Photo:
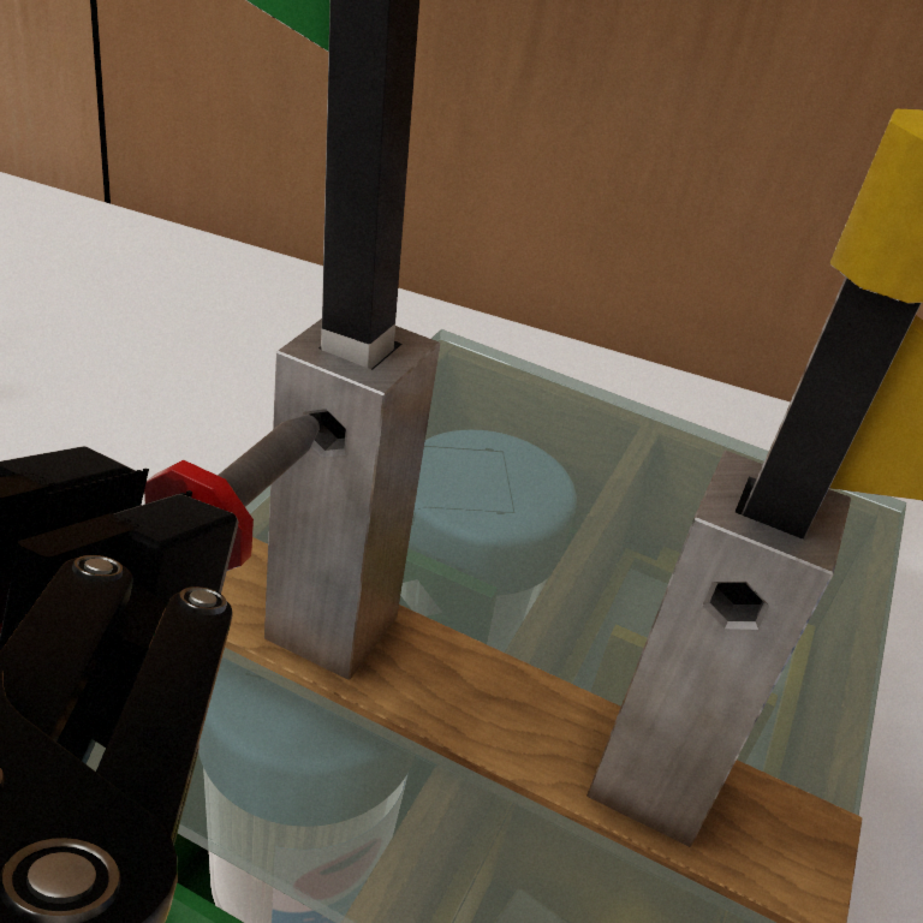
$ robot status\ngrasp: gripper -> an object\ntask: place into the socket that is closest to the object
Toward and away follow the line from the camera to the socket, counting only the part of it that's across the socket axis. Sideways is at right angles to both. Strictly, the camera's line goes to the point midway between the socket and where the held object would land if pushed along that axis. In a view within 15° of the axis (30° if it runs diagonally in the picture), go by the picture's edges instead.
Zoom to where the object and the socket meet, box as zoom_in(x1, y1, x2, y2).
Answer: zoom_in(180, 340, 410, 570)
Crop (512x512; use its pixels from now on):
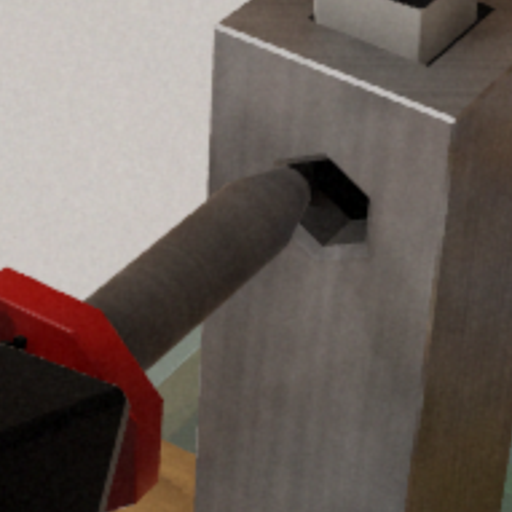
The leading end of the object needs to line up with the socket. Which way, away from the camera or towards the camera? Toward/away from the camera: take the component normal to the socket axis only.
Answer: away
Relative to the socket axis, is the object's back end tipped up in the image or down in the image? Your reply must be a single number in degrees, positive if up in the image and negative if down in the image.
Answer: 1
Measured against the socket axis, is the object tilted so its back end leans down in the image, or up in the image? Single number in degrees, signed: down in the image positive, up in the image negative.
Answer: -1
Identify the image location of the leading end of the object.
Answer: (292, 185)
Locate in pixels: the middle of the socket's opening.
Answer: (321, 207)
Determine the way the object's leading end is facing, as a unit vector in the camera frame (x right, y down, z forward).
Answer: [0.42, -0.49, 0.76]
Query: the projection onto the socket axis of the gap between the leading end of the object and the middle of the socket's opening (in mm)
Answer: 4.5
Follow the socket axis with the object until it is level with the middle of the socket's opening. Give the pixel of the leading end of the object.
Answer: (325, 156)
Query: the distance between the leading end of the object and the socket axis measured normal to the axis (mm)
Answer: 4.7
